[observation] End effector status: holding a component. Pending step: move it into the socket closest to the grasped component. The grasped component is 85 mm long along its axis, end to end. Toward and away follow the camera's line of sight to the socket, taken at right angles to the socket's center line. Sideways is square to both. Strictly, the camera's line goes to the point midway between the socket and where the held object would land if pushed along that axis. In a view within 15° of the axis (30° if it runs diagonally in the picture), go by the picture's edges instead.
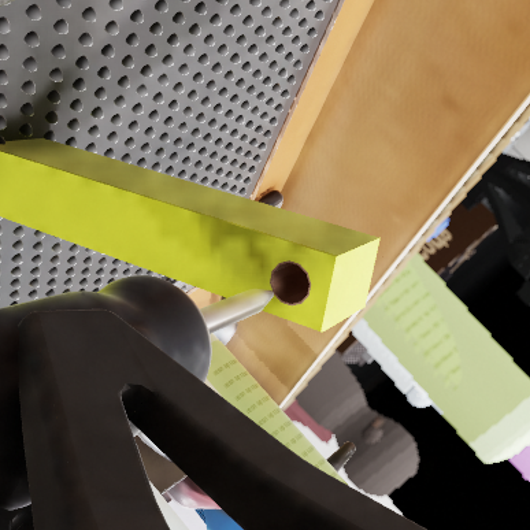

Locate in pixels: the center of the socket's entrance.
(290, 283)
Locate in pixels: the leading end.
(271, 293)
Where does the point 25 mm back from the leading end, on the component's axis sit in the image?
(205, 320)
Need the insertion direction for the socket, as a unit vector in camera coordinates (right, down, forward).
[0.50, -0.18, 0.85]
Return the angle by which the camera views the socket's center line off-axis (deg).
29.5
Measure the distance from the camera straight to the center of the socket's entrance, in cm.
17.7 cm
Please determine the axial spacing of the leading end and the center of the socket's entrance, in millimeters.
1.7
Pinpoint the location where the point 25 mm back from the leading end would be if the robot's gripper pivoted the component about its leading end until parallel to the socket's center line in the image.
(205, 323)
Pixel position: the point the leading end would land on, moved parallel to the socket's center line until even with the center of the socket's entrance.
(275, 292)
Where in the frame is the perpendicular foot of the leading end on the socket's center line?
(286, 285)
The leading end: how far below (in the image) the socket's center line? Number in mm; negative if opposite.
0.3
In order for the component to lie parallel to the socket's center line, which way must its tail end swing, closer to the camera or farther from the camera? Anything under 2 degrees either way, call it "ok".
ok
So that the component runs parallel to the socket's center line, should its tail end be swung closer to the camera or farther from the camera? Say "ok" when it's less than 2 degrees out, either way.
ok
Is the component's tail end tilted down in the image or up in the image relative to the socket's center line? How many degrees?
0.8 degrees up
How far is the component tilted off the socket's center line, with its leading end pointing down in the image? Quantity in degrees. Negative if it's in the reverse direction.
0.8
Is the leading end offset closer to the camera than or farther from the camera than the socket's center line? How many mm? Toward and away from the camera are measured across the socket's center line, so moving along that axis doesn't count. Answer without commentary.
4.1 mm farther
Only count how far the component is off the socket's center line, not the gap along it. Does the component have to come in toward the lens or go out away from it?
in
